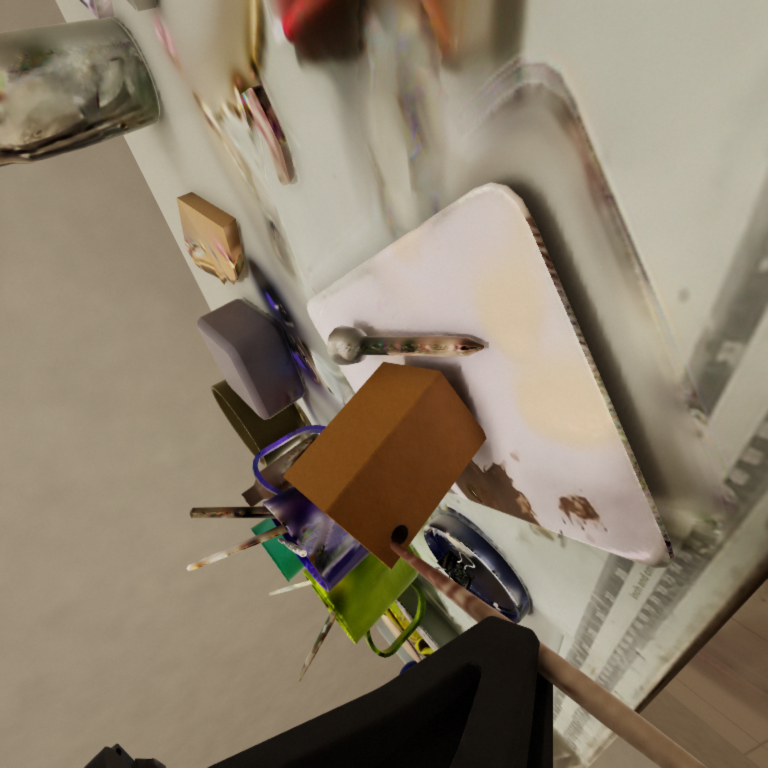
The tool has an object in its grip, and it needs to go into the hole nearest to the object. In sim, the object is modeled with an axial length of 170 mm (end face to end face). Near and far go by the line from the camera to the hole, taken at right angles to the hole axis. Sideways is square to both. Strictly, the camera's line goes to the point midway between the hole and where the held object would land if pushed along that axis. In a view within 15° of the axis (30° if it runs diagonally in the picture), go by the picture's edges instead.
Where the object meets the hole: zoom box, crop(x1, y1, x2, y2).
crop(350, 500, 450, 600)
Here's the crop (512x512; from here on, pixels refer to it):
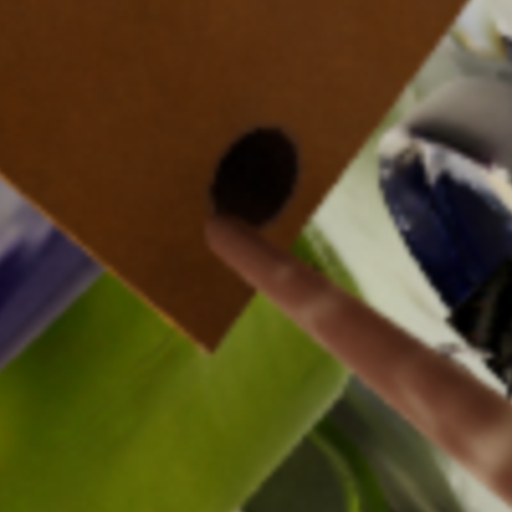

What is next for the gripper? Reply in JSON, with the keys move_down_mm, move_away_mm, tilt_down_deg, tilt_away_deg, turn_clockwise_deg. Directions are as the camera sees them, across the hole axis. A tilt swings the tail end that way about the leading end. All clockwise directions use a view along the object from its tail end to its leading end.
{"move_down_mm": -4.8, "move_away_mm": 2.4, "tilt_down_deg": 0, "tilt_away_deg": 12, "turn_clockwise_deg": 0}
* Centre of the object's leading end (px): [213, 225]
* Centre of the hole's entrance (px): [255, 179]
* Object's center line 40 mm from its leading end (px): [484, 432]
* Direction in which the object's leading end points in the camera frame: [-0.41, 0.00, 0.91]
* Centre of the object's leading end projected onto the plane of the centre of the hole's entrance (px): [203, 217]
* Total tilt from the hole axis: 12 deg
